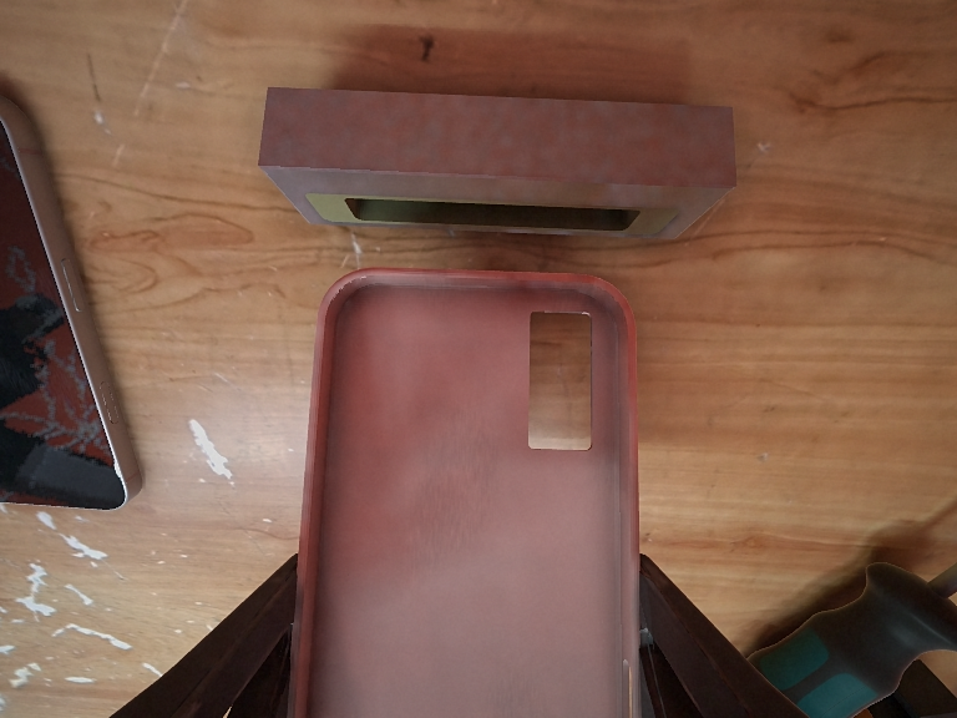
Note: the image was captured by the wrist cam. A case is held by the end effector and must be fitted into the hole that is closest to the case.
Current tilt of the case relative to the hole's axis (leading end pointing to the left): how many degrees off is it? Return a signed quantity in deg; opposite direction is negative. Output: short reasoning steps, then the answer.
Leading end at (478, 275)
50 mm back along its center line: (472, 482)
If it were straight, that would be at (470, 483)
The difference has a component of 2.0 px to the right
At about 4.3 px/mm, that's 2.0 / 4.3 = 0.5 mm
Its rear end leans asin(0.5 / 50) = 1° that way, so its leading end points to the left
Answer: 1

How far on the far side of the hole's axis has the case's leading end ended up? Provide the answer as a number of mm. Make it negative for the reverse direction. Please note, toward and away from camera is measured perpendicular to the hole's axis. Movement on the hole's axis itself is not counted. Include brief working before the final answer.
Leading end at (478, 275), hole at (491, 215)
Gap along the axis ≈ 18.0 mm
Pushed straight in, it lands at (481, 207)
Its miss has a component of 7.4 px nearer to the camera
Scale that way ≈ 1.97 px/mm
Offset = 7.4 / 1.97 = 3.8 mm
Answer: -3.8

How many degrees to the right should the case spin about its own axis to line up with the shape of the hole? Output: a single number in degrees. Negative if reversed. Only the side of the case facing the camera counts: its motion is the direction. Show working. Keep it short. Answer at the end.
Across its leading end, its midline runs from (356, 271) to (599, 280)
Matched to the hole, that would run from (357, 271) to (599, 279)
So it's rolled about 0°
Answer: 0

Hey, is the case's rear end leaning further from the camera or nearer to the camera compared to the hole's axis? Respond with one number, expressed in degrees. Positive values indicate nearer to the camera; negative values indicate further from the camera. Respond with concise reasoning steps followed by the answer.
If it were straight, the case would be seen about 70° from end-on
It's seen about 71° from end-on
Its rear end leans 71 - 70 = 1° further from the camera, so its leading end points nearer to the camera
Answer: -1

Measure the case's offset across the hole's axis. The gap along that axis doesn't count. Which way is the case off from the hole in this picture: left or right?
left

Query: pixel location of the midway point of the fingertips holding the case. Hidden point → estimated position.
(469, 580)

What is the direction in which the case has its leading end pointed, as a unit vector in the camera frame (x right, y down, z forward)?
[0.03, -0.99, 0.11]

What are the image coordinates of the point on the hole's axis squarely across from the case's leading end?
(489, 281)
